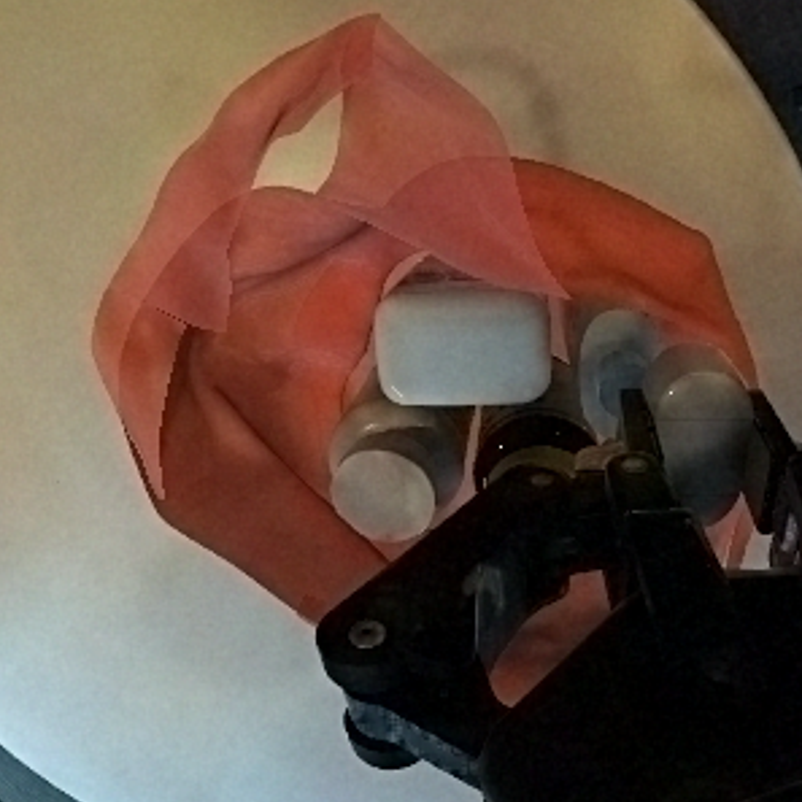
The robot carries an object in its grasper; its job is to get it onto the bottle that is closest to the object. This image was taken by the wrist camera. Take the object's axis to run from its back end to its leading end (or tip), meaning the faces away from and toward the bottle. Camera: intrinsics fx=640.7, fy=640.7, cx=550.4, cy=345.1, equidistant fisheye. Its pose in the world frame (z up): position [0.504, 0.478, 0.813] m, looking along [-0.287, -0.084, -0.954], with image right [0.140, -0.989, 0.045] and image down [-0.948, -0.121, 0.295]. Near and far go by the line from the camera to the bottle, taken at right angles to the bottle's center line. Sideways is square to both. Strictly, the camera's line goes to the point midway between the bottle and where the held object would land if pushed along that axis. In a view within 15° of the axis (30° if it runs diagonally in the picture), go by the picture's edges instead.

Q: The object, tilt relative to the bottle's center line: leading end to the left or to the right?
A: right

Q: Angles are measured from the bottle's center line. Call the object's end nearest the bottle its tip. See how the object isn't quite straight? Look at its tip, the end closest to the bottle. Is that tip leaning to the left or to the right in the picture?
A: Right

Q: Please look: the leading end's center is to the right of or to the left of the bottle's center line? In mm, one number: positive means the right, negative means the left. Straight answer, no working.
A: +11.0

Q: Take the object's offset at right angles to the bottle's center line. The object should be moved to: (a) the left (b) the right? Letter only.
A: a

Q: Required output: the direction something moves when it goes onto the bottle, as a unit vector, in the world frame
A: [0.00, 0.00, -1.00]

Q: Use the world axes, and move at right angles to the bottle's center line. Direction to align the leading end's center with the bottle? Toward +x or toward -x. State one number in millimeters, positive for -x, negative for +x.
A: +2.5

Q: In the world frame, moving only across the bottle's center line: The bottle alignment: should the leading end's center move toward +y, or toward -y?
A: +y
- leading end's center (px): (686, 420)
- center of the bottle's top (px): (628, 392)
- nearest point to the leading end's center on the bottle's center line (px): (642, 424)
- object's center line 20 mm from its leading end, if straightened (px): (705, 453)
